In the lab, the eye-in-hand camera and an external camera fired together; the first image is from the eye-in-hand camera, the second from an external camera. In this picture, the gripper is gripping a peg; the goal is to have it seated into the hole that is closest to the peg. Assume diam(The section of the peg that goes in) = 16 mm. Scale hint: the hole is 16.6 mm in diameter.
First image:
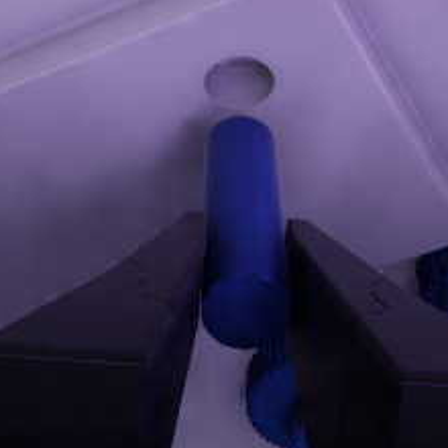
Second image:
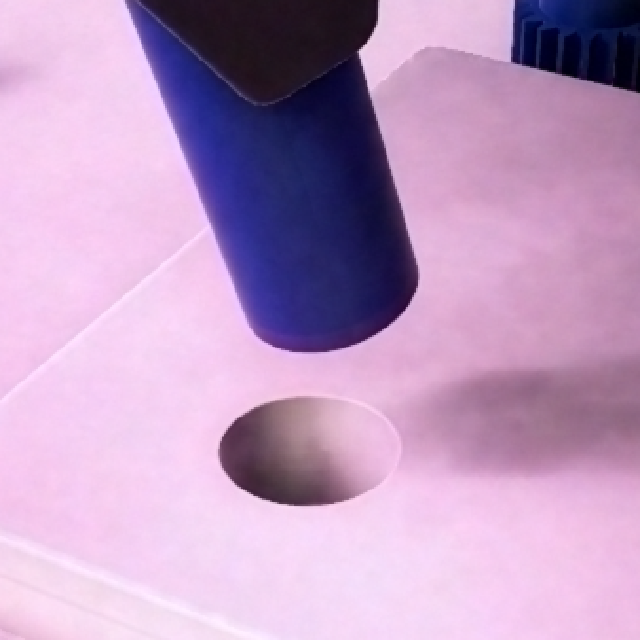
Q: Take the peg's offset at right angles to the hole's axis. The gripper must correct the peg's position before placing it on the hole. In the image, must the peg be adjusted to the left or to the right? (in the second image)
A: To the left
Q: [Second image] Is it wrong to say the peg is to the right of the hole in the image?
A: No
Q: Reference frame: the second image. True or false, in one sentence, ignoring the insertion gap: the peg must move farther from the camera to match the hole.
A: False, it must not move farther from the camera.
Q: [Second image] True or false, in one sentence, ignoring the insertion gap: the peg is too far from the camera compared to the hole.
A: True, it is too far from the camera.
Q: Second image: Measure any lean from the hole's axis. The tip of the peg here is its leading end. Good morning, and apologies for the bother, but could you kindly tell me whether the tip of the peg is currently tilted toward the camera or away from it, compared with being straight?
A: Away
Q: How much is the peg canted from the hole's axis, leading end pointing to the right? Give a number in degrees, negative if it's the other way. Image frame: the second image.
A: 12.8
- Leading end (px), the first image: (239, 145)
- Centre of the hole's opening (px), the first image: (239, 83)
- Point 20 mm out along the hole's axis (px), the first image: (240, 150)
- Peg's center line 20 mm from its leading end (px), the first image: (242, 203)
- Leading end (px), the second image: (332, 293)
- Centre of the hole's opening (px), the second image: (309, 447)
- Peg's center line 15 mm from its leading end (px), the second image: (288, 160)
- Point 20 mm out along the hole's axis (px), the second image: (302, 266)
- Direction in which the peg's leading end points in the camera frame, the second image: [0.24, 0.64, 0.73]
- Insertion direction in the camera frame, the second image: [0.02, 0.76, 0.65]
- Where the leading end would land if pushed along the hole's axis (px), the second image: (335, 437)
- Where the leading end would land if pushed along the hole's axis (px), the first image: (238, 92)
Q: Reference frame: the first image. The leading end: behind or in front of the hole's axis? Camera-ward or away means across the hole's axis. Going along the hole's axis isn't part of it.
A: Behind
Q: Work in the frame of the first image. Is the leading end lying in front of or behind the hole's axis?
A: Behind
